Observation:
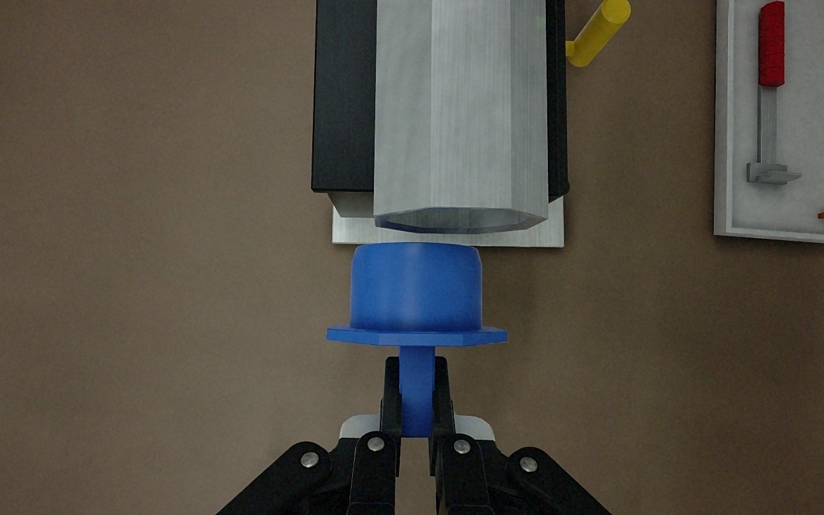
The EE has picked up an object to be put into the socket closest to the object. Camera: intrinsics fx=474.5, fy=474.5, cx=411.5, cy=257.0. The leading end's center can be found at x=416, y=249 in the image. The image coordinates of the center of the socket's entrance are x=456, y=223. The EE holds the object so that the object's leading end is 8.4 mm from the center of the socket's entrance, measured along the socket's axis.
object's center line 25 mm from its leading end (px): x=415, y=316
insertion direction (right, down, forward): [0.01, -1.00, 0.08]
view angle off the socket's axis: 81 degrees
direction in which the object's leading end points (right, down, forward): [0.01, -1.00, 0.09]
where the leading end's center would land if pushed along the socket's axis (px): x=417, y=227

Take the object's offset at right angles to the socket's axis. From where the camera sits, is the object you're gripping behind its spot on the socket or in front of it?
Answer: Behind

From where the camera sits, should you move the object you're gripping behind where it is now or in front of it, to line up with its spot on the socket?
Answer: In front

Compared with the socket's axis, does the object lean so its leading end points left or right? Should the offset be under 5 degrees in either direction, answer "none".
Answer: none

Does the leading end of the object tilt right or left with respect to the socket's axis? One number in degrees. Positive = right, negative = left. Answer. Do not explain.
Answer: 0
